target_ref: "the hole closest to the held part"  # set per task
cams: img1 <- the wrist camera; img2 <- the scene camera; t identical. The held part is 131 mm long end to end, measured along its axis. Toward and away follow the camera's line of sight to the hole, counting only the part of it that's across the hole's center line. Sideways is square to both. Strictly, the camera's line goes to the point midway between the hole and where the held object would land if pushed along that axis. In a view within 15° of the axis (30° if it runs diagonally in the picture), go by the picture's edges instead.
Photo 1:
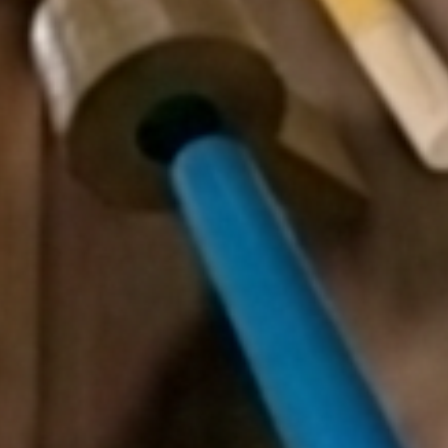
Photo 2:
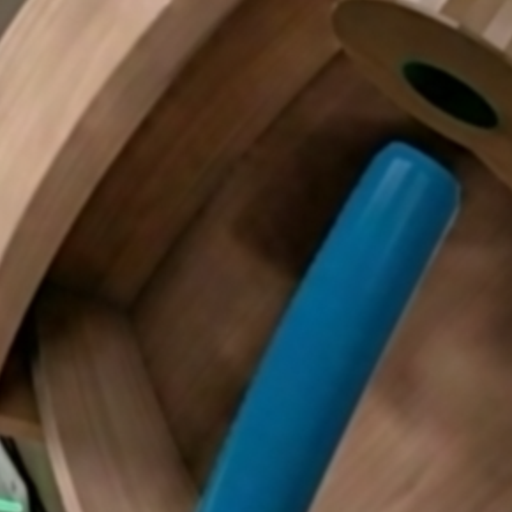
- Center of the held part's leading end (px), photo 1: [205, 161]
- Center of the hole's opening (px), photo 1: [178, 129]
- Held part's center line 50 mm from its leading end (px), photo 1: [287, 333]
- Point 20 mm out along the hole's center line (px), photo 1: [206, 195]
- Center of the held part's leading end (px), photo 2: [425, 164]
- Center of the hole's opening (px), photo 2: [449, 96]
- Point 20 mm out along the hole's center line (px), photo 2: [382, 206]
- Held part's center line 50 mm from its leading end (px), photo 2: [272, 459]
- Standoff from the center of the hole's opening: 11 mm
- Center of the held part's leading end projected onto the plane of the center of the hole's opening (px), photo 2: [462, 104]
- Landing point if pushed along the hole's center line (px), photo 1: [189, 125]
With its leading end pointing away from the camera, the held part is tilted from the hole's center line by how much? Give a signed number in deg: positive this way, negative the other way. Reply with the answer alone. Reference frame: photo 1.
7
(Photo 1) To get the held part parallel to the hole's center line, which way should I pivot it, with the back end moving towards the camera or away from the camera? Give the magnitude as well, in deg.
Away, 7 degrees
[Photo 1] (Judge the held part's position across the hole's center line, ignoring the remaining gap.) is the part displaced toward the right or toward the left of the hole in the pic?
toward the right
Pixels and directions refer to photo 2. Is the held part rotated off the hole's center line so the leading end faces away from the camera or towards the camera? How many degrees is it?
Away, 7 degrees
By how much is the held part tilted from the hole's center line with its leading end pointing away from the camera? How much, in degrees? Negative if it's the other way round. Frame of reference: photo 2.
7
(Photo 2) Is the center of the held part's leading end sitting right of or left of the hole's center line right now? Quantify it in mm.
Right, 2 mm
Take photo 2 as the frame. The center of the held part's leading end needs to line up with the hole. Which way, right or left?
Left
